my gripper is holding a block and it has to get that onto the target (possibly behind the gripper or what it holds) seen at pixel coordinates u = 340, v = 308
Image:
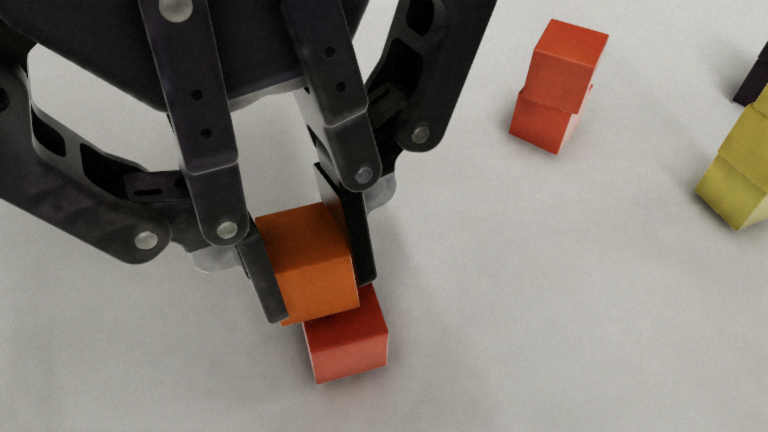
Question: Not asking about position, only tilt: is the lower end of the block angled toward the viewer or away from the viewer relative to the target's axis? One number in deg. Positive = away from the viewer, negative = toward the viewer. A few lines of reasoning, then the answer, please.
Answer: If it were straight, the block would be seen about 32° from end-on
It's seen about 38° from end-on
Its tail end leans 38 - 32 = 6° away from the viewer, so its lower end points toward the viewer
Final answer: -6

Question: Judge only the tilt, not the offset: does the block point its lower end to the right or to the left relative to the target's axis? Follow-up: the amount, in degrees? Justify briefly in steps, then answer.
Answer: Lower end at (314, 287)
20 mm back along its center line: (303, 247)
If it were straight, that would be at (309, 252)
The difference has a component of 5.2 px to the left
At about 3.31 px/mm, that's 5.2 / 3.31 = 1.6 mm
Its tail end leans asin(1.6 / 20) = 5° that way, so its lower end points to the right
Final answer: 5° right

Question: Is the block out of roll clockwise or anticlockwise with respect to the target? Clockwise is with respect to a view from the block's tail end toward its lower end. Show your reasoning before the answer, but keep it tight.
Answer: Across its lower end, its midline runs from (276, 296) to (352, 277)
Matched to the target, that would run from (276, 297) to (351, 276)
So it's rolled about 2° clockwise
Final answer: clockwise

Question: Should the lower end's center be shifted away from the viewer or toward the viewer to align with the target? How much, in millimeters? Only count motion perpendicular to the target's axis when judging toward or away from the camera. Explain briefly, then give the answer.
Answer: Lower end at (314, 287), target at (340, 308)
Gap along the axis ≈ 3.2 mm
Pushed straight on, it lands at (315, 292)
Its miss has a component of 19.6 px away from the viewer
Scale that way ≈ 2.62 px/mm
Offset = 19.6 / 2.62 = 7.5 mm
Final answer: 7.5 mm toward

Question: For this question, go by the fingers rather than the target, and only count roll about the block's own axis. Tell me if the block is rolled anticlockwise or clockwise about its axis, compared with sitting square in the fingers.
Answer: clockwise
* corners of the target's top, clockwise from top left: (294, 285), (367, 267), (389, 332), (310, 354)
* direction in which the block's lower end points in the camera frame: [0.08, 0.69, 0.72]
